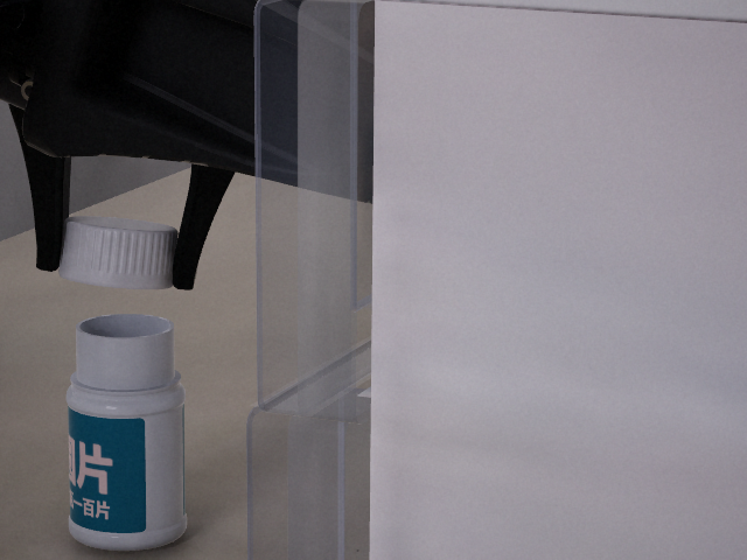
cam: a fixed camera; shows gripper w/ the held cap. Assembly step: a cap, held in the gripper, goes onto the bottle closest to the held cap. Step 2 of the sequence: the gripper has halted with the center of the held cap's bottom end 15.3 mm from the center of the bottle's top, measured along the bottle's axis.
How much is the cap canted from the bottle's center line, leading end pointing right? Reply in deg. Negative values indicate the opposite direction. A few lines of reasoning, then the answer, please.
Leading end at [116, 280]
10 mm back along its center line: [119, 248]
If it were straight, that would be at [115, 249]
The difference has a component of 3.6 px right
At about 3.24 px/mm, that's 3.6 / 3.24 = 1.1 mm
Its top leans asin(1.1 / 10) = 6° that way, so its leading end points left
Answer: -6

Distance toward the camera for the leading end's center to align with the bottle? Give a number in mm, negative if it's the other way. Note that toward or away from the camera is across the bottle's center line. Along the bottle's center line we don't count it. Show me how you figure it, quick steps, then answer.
Leading end at [116, 280], bottle at [125, 325]
Gap along the axis ≈ 15.3 mm
Pushed straight on, it lands at [116, 328]
Its miss has a component of 2.3 px toward the camera
Scale that way ≈ 0.81 px/mm
Offset = 2.3 / 0.81 = 2.8 mm
Answer: -2.8

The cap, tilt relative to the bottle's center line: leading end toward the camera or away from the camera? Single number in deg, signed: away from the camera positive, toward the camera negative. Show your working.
If it were straight, the cap would be seen about 76° from end-on
It's seen about 83° from end-on
Its top leans 83 - 76 = 7° away from the camera, so its leading end points toward the camera
Answer: -7

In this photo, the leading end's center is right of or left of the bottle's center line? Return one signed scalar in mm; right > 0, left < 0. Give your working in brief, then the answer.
Leading end at [116, 280], bottle at [125, 325]
Gap along the axis ≈ 15.3 mm
Pushed straight on, it lands at [116, 328]
Its miss has a component of 8.3 px left
Scale that way ≈ 3.21 px/mm
Offset = 8.3 / 3.21 = 2.6 mm
Answer: -2.6

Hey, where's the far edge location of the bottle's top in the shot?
[124, 313]

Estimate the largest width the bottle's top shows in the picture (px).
98

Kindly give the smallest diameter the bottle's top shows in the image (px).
25

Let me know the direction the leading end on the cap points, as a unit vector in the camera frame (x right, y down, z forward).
[-0.11, 0.99, 0.11]
